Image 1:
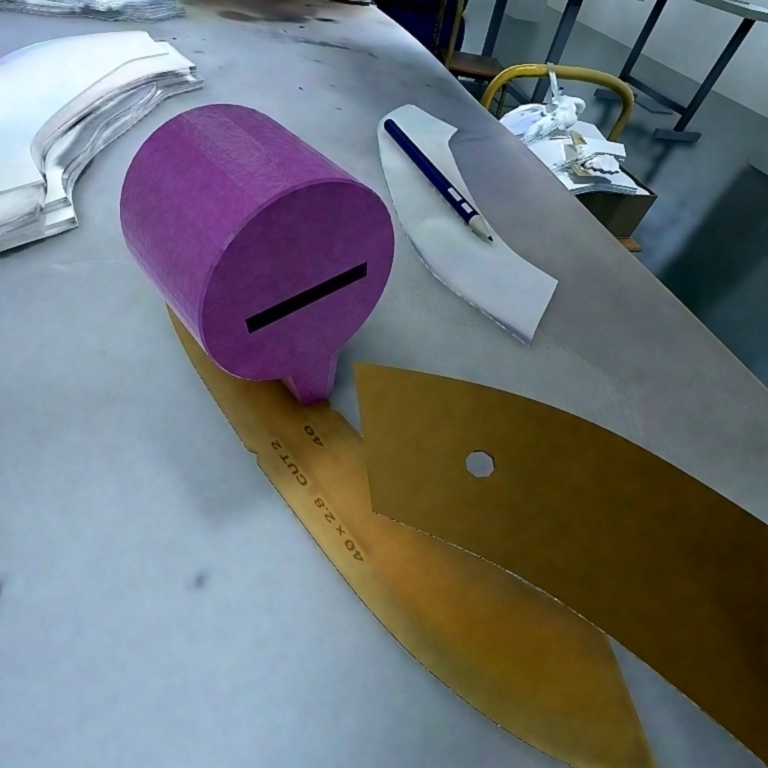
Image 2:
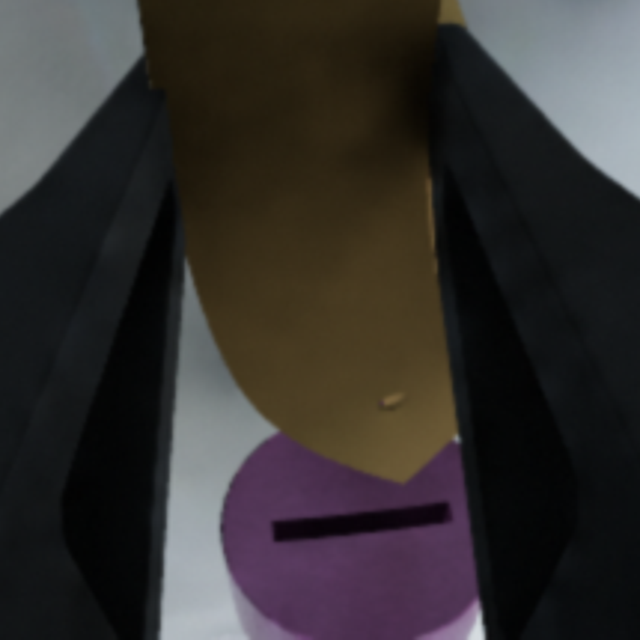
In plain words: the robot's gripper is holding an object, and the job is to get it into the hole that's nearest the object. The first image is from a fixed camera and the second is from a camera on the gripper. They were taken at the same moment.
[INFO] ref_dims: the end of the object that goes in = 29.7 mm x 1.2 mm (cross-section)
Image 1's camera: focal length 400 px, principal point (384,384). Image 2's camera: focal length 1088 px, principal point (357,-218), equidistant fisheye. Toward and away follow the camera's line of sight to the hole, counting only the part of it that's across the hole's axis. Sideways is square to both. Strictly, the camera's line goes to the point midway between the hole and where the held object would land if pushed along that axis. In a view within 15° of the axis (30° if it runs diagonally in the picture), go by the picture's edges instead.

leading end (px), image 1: (353,362)
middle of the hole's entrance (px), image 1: (311,295)
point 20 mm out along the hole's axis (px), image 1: (367,349)
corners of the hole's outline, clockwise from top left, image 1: (245,319), (367,261), (366,275), (249,334)
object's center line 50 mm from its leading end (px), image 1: (562,571)
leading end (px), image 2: (402,481)
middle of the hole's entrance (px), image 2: (362,523)
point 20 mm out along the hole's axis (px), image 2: (366,479)
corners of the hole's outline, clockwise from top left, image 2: (271,521), (449,501), (453,521), (273,542)
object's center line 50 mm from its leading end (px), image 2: (418,322)
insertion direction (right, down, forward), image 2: [-0.03, 0.88, 0.47]
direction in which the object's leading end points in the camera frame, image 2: [-0.01, 0.89, 0.46]
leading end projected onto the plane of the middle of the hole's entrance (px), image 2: (395,529)
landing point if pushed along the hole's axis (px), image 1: (289,298)
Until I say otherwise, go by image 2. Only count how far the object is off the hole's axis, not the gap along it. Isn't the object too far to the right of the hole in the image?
Yes
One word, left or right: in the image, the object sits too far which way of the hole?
right
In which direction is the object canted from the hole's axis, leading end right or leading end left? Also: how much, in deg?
right, 1°
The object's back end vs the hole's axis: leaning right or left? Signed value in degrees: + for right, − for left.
-1
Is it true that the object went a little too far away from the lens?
No
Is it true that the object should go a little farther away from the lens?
Yes
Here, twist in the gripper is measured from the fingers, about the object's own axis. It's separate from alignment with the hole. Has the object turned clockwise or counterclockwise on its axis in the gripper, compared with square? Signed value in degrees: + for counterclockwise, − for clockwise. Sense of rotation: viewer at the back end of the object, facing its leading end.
17
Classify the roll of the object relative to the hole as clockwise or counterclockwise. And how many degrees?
counterclockwise, 11°
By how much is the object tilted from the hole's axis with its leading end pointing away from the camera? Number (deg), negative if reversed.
-1
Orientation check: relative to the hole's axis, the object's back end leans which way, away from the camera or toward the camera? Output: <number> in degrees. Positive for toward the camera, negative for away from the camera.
-1
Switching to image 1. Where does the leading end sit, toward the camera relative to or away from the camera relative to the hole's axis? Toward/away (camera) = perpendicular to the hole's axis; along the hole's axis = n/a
toward
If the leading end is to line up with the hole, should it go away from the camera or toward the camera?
away
